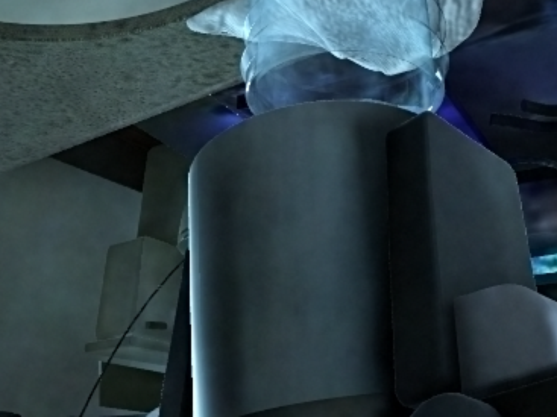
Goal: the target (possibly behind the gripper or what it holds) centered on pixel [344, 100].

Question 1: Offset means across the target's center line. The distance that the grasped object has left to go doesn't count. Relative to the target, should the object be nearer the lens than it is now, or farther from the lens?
Farther

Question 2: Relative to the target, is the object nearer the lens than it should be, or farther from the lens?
Nearer

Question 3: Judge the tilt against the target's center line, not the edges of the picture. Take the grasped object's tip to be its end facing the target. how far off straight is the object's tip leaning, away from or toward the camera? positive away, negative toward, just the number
+5.7°

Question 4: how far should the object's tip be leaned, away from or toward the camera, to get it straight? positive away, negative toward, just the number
-5.7°

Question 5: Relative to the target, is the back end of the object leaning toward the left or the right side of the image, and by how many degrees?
Toward the right side, 5.6 degrees

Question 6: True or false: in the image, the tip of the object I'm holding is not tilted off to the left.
False

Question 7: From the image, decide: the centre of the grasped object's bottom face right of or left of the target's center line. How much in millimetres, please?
left, 3 mm

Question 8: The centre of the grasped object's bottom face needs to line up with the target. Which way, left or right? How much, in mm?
right, 3 mm
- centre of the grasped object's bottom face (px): (323, 172)
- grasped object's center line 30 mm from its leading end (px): (342, 359)
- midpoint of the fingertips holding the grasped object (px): (342, 200)
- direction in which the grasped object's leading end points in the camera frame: [-0.11, -0.84, 0.53]
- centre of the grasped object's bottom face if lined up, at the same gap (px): (344, 176)
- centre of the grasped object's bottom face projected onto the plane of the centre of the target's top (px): (324, 96)
